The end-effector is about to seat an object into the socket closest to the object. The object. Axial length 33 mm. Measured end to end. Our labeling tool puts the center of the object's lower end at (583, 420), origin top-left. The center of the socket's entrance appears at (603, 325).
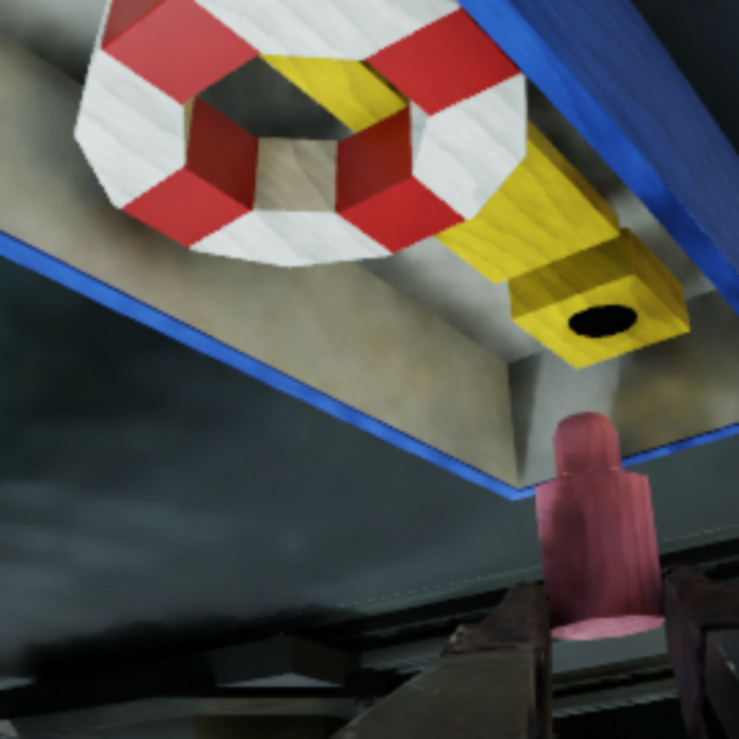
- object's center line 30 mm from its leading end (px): (604, 608)
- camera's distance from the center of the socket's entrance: 16.7 cm
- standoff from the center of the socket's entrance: 1.61 cm
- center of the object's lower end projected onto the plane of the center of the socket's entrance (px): (572, 331)

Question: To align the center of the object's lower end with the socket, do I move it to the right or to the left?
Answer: right

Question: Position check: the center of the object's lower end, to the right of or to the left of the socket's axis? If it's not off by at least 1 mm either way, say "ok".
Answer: left

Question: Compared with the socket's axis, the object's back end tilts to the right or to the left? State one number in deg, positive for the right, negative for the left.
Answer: -0.5

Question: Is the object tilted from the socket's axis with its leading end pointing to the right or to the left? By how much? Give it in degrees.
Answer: right, 0.5°
